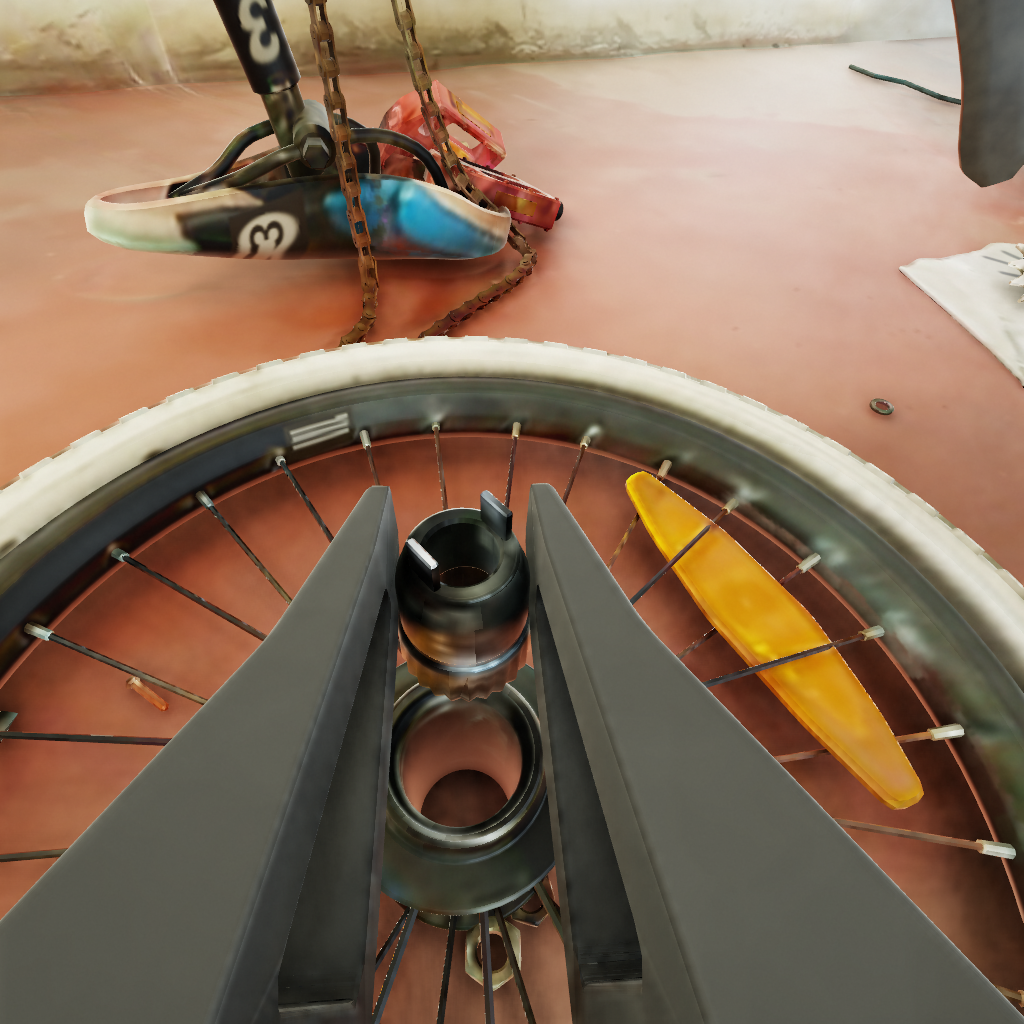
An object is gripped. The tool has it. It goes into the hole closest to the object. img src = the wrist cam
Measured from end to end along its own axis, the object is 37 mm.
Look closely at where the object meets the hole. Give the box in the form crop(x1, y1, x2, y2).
crop(310, 390, 750, 830)
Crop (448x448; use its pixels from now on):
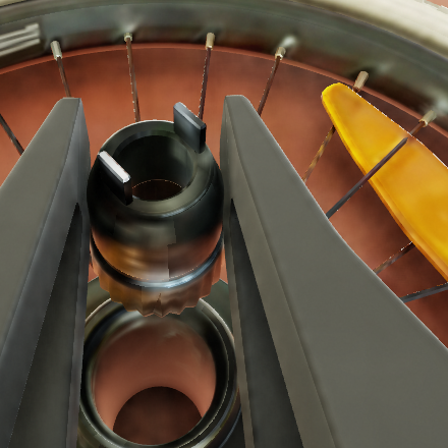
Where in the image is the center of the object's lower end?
[159, 260]
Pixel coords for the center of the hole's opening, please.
[152, 366]
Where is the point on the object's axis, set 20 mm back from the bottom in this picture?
[156, 203]
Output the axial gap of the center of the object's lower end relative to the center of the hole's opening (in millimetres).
33.5 mm
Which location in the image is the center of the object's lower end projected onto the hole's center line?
[147, 306]
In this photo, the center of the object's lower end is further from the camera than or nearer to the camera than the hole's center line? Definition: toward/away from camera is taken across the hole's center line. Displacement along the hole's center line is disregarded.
Further
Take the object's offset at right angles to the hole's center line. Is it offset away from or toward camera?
Away
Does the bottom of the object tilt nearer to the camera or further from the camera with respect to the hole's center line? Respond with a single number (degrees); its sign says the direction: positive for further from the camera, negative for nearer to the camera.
0.4
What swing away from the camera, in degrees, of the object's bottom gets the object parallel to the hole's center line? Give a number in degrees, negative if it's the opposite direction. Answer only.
-0.4
